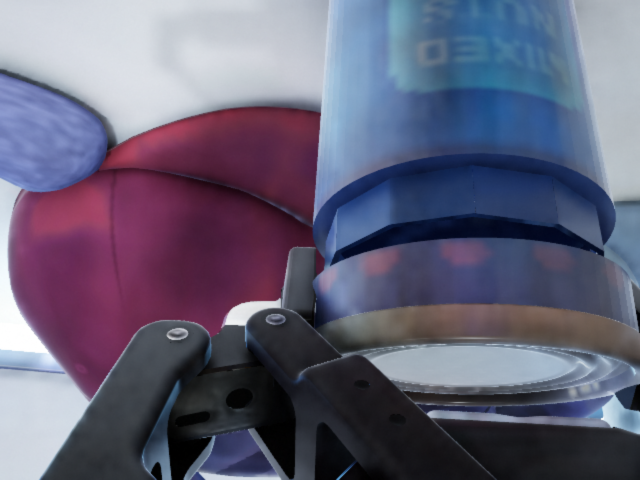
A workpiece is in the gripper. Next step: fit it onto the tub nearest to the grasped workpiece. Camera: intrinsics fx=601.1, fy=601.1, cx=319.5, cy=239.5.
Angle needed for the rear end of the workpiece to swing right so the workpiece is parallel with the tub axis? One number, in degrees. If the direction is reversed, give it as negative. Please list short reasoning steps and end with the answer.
Leading end at [461, 298]
10 mm back along its center line: [463, 339]
If it were straight, that would be at [463, 338]
The difference has a component of 0.5 px left
At about 4.39 px/mm, that's 0.5 / 4.39 = 0.1 mm
Its rear end leans asin(0.1 / 10) = 1° that way, so its leading end points right
So: 1
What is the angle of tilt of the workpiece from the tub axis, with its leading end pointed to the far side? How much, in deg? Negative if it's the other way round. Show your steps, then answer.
Leading end at [461, 298]
10 mm back along its center line: [463, 339]
If it were straight, that would be at [463, 338]
The difference has a component of 0.9 px to the far side
At about 1.36 px/mm, that's 0.9 / 1.36 = 0.7 mm
Its rear end leans asin(0.7 / 10) = 4° that way, so its leading end points to the near side
So: -4
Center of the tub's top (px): [458, 282]
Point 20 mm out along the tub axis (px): [462, 363]
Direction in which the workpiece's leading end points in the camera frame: [0.05, -0.92, 0.40]
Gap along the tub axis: 4.1 mm
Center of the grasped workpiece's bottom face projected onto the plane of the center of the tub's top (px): [460, 283]
